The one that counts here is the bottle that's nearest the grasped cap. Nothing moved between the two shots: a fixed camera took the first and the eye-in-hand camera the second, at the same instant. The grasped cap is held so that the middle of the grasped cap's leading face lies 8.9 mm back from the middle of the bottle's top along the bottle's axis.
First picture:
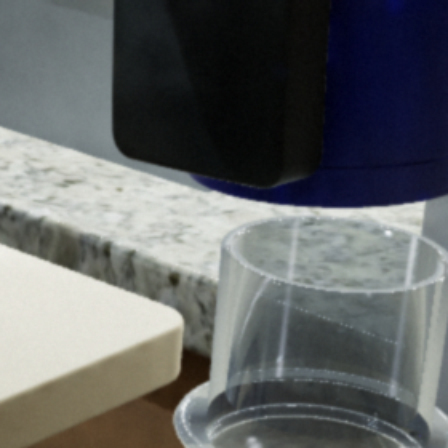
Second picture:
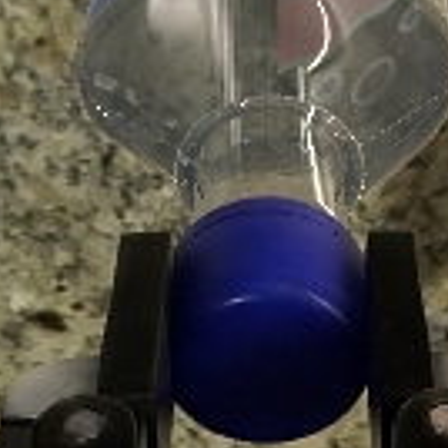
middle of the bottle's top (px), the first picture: [337, 253]
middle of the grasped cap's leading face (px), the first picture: [329, 170]
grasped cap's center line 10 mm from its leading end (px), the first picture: [333, 75]
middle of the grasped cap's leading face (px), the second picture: [267, 279]
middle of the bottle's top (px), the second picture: [270, 252]
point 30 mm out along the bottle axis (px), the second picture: [270, 388]
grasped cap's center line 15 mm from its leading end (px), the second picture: [266, 341]
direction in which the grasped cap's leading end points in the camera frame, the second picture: [-0.02, -0.52, 0.85]
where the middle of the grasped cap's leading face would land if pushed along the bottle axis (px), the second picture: [267, 243]
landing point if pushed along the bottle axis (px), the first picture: [320, 249]
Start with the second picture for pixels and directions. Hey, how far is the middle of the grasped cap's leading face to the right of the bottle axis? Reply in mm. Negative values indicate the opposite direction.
-0.5
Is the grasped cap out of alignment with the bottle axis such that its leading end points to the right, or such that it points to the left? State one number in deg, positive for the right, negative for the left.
+0.3
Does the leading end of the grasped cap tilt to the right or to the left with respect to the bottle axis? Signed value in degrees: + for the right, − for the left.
+0.3
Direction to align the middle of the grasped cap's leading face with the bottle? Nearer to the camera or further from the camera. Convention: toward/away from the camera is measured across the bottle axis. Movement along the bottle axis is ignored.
further
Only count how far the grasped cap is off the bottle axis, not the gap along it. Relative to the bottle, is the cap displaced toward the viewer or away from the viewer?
Toward the viewer
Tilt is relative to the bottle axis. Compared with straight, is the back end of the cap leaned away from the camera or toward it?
Toward the camera
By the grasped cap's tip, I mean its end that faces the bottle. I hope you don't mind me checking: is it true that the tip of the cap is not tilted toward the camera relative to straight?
Yes
